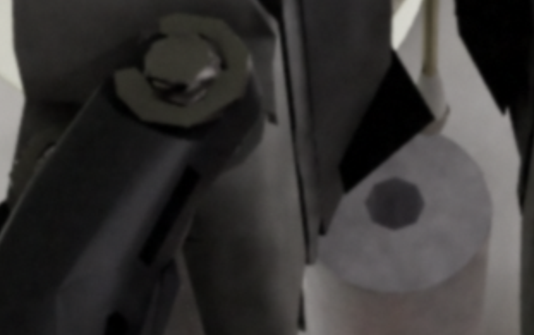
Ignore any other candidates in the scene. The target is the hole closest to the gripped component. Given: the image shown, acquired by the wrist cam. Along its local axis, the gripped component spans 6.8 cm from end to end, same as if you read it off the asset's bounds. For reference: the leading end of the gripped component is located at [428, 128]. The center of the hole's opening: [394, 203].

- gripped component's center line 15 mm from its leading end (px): [429, 61]
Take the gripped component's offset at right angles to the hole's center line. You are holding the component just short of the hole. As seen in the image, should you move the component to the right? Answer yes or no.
No
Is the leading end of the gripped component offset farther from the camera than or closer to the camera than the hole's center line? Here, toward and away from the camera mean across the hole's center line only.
farther
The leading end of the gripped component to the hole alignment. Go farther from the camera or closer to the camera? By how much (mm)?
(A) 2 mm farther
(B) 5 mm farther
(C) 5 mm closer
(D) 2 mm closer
C
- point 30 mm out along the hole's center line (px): [392, 76]
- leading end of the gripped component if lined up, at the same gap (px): [394, 157]
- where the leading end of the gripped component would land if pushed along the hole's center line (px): [427, 175]
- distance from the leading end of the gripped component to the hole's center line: 7 mm
